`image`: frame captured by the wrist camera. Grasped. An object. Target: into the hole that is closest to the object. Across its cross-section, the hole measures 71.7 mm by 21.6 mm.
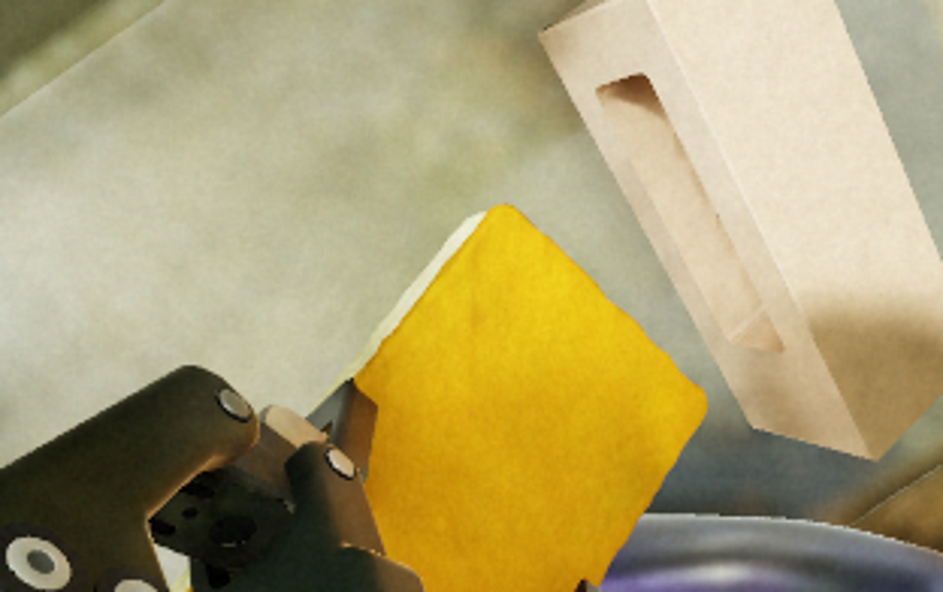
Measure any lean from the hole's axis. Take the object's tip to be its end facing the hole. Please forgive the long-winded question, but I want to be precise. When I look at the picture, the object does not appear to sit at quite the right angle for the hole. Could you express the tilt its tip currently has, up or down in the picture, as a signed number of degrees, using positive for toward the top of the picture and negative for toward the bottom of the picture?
+14.2°
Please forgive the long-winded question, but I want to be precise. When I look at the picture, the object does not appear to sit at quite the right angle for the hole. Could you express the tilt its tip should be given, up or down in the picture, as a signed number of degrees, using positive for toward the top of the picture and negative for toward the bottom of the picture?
-14.2°
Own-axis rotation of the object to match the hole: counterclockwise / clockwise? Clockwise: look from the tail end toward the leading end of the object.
clockwise
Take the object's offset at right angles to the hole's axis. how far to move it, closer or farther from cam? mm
closer, 11.2 mm
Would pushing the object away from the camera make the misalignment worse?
Yes
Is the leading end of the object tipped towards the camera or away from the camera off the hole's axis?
away
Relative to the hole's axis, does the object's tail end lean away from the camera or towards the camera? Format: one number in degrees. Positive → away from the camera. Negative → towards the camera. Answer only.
-2.2
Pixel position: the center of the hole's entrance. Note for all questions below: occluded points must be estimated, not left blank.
[691, 222]
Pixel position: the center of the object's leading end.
[598, 305]
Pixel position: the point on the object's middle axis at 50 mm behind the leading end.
[472, 483]
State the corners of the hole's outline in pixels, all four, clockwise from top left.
[591, 87], [645, 70], [788, 353], [729, 344]
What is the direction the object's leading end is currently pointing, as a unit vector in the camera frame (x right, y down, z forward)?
[0.55, -0.77, 0.33]
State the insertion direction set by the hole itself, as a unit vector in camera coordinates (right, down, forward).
[0.74, -0.60, 0.31]
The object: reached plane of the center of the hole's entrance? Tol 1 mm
no
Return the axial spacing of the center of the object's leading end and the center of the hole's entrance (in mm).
25.6 mm
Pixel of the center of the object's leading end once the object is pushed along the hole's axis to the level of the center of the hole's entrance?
[676, 242]
